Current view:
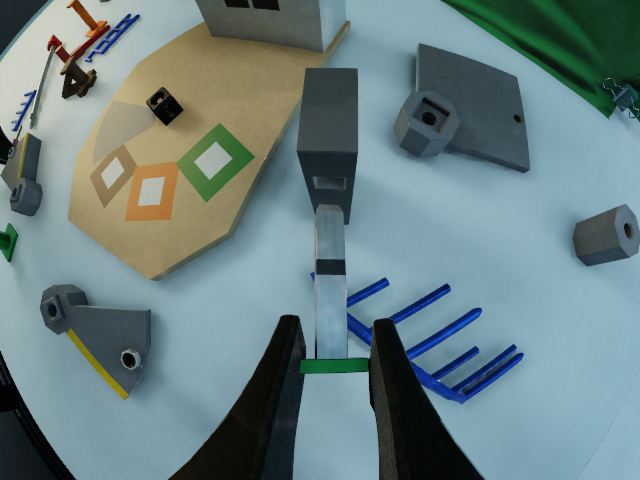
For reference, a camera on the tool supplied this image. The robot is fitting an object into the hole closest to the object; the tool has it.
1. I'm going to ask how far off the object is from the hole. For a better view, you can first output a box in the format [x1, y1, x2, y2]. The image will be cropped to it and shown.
[260, 140, 420, 300]
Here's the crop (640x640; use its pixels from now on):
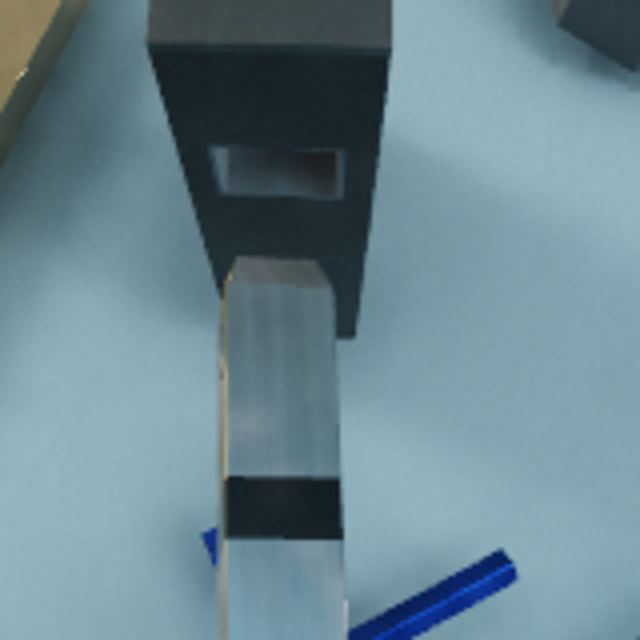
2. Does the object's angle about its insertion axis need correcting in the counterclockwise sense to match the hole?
Yes.
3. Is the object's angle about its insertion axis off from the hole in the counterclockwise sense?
No.
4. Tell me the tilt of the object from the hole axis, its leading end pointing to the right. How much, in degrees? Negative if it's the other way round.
-3.7
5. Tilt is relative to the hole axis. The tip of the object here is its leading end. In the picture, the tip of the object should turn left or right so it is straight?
right
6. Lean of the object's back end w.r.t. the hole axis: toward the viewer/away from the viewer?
Toward
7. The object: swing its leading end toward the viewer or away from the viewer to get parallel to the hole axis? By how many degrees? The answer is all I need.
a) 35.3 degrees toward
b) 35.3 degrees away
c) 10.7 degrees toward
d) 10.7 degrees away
c
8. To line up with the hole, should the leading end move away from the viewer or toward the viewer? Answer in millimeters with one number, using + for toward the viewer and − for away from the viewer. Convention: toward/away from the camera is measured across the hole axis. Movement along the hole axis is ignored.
2.5
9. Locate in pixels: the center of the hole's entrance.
(278, 173)
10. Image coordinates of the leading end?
(272, 275)
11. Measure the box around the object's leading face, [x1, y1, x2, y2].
[226, 253, 322, 296]
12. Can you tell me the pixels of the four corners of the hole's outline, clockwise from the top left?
(213, 147), (340, 151), (338, 197), (223, 193)
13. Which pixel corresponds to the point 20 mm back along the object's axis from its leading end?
(276, 455)
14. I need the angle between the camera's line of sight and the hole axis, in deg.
67.6
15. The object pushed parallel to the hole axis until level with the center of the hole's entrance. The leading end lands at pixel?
(277, 182)
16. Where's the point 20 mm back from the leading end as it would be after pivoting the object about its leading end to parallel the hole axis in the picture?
(262, 464)
